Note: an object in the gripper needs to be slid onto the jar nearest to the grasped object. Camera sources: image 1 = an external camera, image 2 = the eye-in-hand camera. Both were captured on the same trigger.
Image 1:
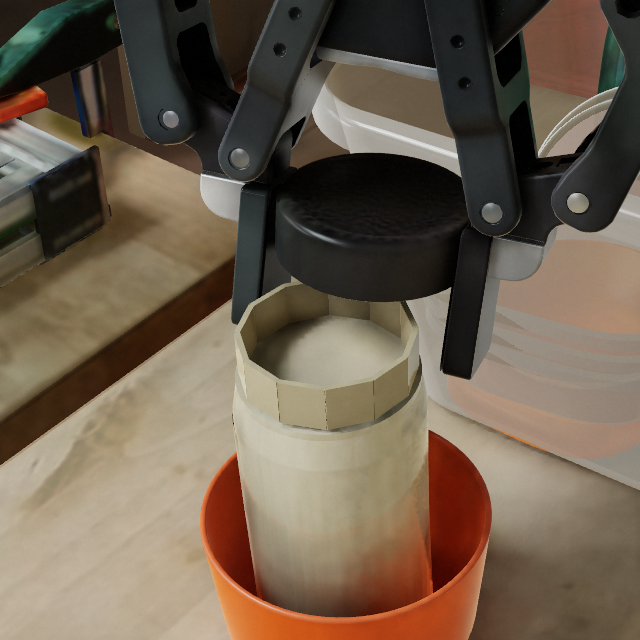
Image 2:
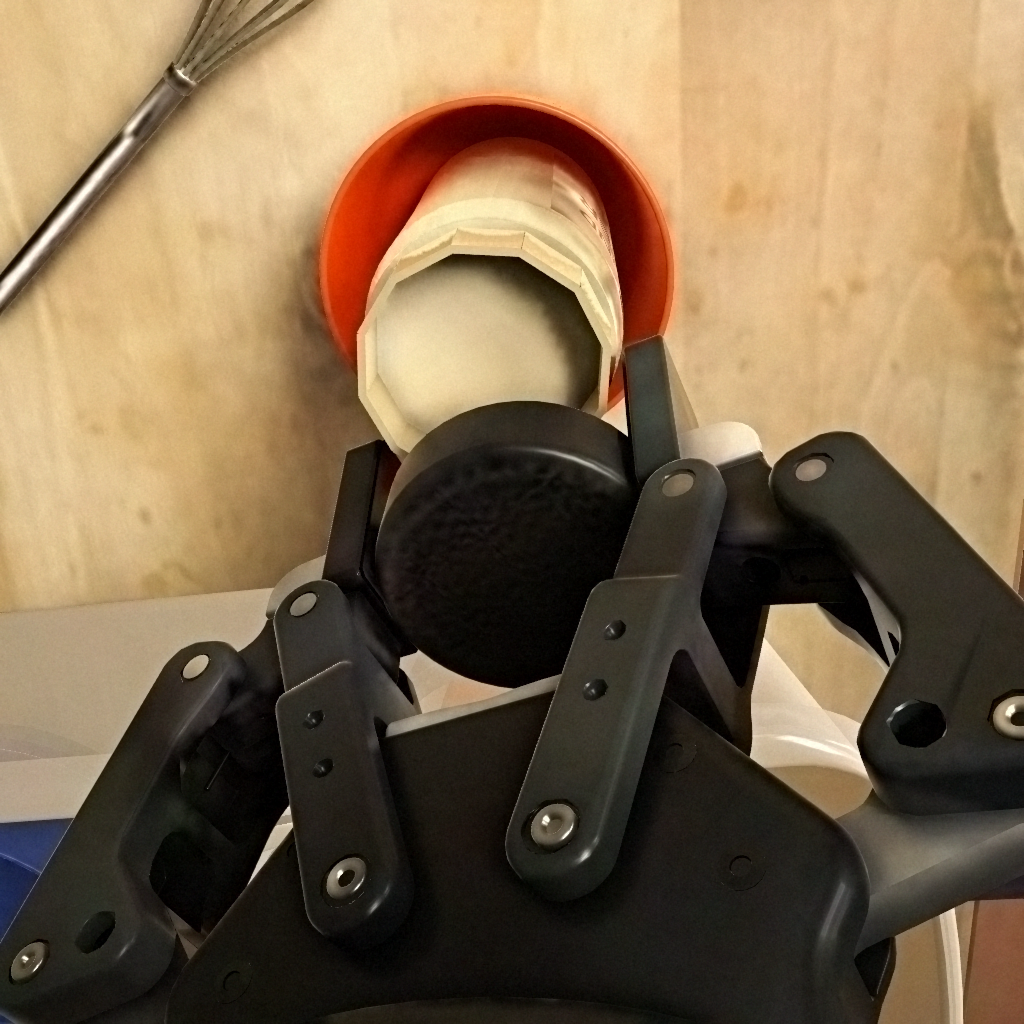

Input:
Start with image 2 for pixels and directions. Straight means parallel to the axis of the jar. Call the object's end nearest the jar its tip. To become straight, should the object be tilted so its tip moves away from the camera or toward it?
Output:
It should be tilted so its tip moves away from the camera.
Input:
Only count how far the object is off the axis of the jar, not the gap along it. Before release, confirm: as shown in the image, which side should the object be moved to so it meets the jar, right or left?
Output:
Left
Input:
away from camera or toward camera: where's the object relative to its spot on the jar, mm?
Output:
away from camera, 24.2 mm
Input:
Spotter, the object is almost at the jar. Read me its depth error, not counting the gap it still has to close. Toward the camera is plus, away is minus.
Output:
-24.2 mm
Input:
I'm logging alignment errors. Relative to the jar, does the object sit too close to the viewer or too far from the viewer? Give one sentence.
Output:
It sits too far from the viewer.
